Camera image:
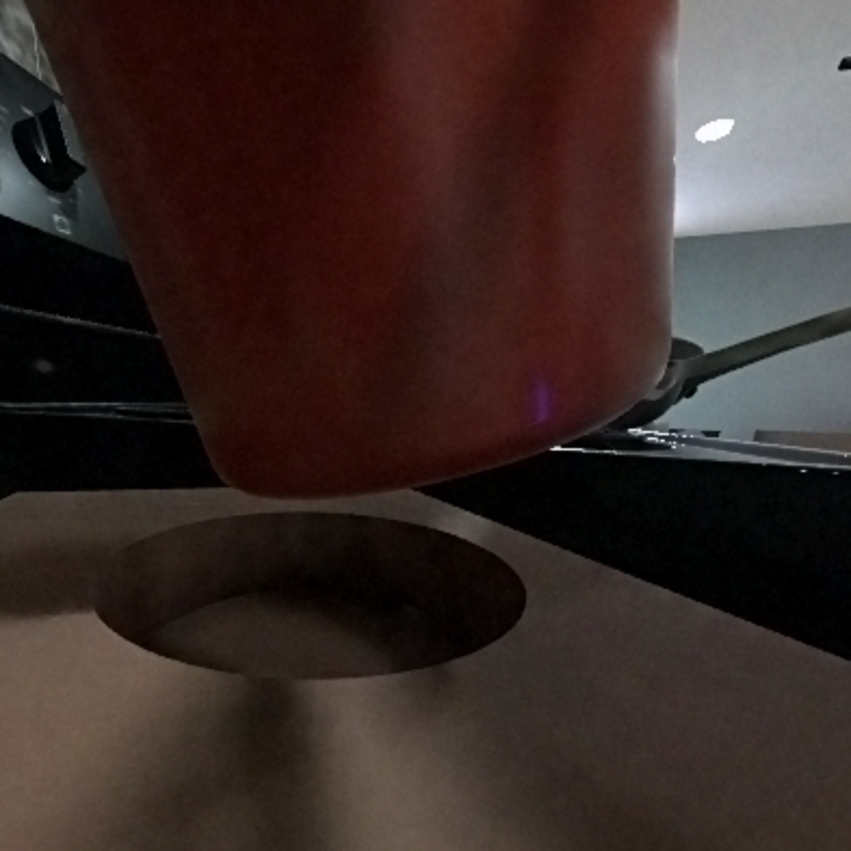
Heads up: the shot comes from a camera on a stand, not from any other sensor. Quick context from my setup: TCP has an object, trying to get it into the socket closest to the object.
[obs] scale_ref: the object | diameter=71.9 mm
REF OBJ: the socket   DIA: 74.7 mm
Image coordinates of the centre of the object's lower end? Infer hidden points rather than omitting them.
[416, 424]
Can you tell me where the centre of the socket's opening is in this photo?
[314, 558]
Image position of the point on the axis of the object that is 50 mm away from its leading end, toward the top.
[342, 68]
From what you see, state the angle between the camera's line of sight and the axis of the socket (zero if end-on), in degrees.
70°
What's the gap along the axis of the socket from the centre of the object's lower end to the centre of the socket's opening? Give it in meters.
0.0256 m
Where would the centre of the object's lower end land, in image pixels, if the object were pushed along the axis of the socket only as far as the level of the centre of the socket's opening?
[405, 558]
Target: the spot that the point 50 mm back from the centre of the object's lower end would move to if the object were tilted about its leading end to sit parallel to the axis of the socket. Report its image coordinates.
[444, 84]
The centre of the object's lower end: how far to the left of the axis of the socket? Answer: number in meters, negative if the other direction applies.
-0.0175
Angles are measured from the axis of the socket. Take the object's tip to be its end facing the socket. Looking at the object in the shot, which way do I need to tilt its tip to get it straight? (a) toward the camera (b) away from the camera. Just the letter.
a
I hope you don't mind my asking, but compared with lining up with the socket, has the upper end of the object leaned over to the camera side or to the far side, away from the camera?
Camera side
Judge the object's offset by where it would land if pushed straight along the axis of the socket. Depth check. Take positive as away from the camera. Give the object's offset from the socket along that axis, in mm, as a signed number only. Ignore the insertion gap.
+3.1
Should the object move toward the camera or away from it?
toward
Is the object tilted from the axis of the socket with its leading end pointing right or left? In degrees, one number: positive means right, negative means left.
17
